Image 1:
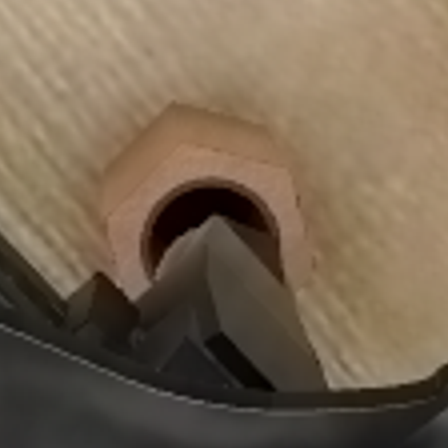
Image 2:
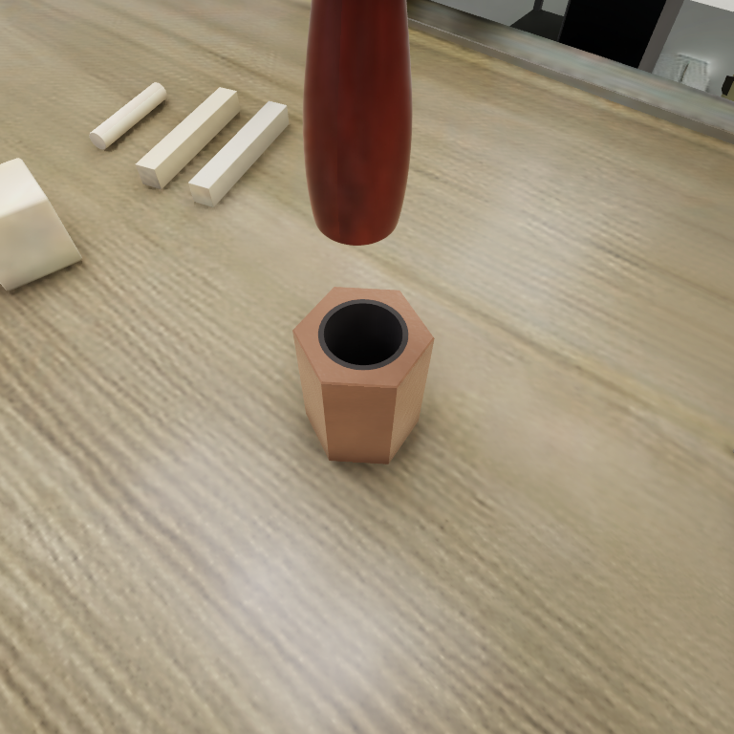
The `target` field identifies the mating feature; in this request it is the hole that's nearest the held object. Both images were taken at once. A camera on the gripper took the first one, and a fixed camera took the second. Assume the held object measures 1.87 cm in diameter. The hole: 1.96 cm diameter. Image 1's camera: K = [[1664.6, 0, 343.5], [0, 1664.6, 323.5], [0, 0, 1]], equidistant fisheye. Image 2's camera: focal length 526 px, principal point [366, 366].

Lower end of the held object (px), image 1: [217, 281]
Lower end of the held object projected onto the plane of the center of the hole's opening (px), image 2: [356, 324]
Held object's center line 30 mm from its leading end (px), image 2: [358, 61]
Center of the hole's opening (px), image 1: [210, 247]

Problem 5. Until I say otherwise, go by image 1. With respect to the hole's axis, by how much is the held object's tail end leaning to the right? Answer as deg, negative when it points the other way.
0

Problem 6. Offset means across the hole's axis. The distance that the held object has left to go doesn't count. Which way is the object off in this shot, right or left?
It's off to the left.
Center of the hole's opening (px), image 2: [363, 332]
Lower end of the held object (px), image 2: [356, 218]

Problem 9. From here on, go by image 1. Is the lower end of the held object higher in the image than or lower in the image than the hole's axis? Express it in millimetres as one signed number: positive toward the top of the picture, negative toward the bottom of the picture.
3
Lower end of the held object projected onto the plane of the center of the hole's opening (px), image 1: [203, 228]
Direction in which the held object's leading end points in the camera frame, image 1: [-0.15, -0.29, 0.95]
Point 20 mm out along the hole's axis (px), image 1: [218, 278]
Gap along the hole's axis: 33 mm

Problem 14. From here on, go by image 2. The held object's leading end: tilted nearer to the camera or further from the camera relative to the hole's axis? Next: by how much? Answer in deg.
Further, 1 deg
